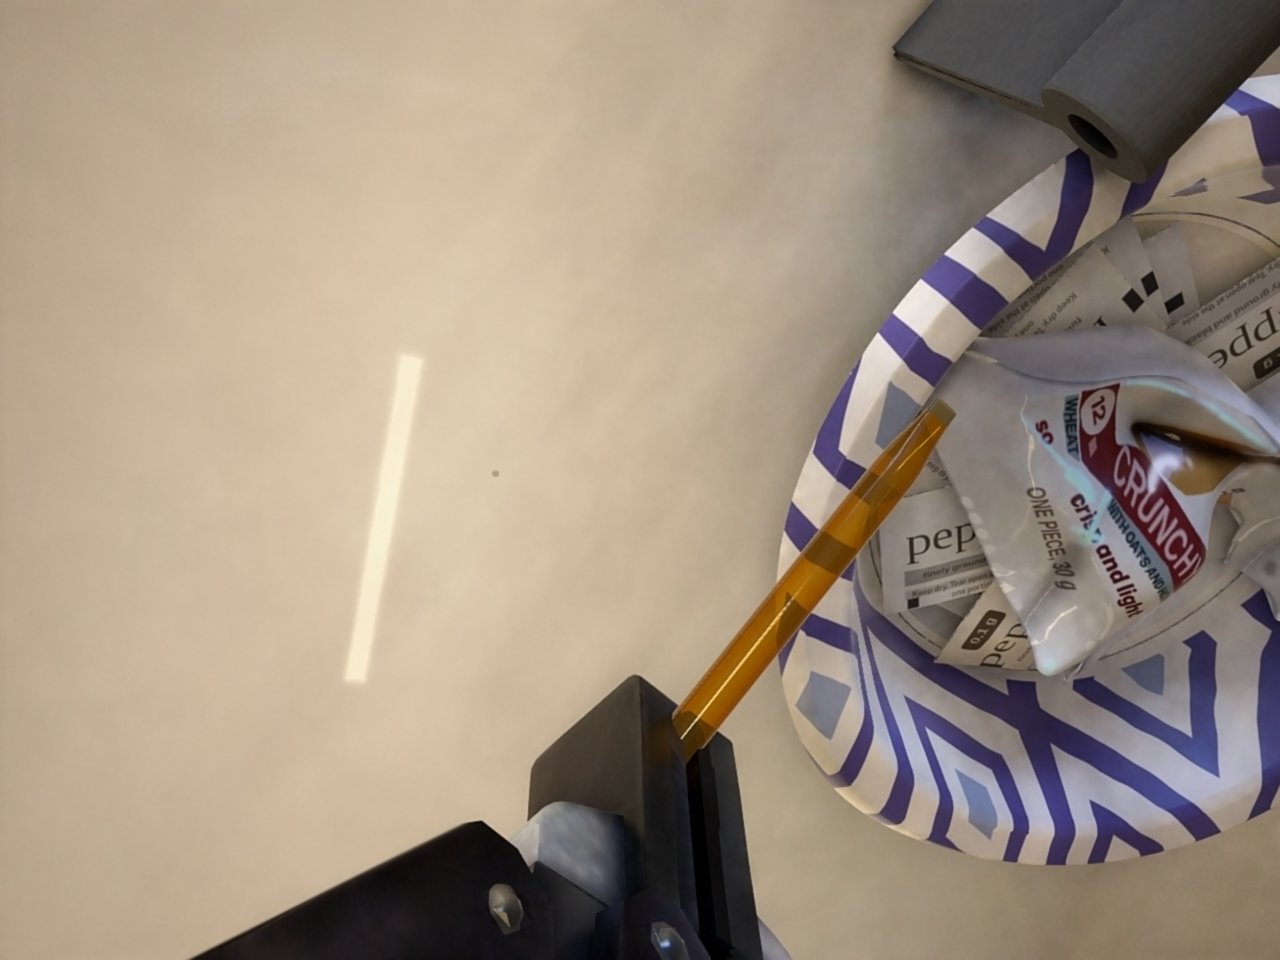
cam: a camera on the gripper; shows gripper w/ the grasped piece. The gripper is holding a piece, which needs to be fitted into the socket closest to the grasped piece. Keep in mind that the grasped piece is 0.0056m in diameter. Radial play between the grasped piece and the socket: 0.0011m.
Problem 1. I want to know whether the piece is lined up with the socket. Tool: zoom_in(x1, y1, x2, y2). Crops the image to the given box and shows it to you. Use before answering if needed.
zoom_in(690, 40, 1280, 630)
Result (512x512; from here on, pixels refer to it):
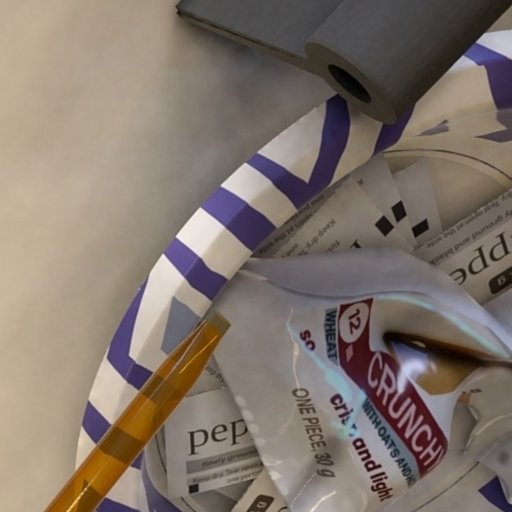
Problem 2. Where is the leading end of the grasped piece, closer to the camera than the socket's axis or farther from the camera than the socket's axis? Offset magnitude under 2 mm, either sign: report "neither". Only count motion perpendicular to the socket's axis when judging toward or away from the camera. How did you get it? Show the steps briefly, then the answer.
Leading end at (222, 317), socket at (349, 83)
Gap along the axis ≈ 34.6 mm
Pushed straight in, it lands at (405, 131)
Its miss has a component of 0.2 px closer to the camera
Scale that way ≈ 1.95 px/mm
Offset = 0.2 / 1.95 = 0.1 mm
Answer: neither
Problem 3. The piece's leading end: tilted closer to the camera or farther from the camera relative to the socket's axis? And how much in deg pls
Farther, 12°
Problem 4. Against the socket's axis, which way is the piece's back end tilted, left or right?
Right
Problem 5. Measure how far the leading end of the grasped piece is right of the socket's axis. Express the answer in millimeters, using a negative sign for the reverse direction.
10.0
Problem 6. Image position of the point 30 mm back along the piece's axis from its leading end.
(92, 480)
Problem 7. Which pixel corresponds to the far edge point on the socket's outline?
(345, 89)
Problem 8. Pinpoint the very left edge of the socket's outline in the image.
(328, 65)
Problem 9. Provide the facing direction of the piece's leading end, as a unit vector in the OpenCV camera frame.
[0.62, -0.78, 0.00]
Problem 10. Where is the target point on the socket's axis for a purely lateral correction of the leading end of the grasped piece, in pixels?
(171, 270)
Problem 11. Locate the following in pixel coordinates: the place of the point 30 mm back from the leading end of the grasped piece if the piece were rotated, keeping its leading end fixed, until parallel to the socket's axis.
(79, 463)
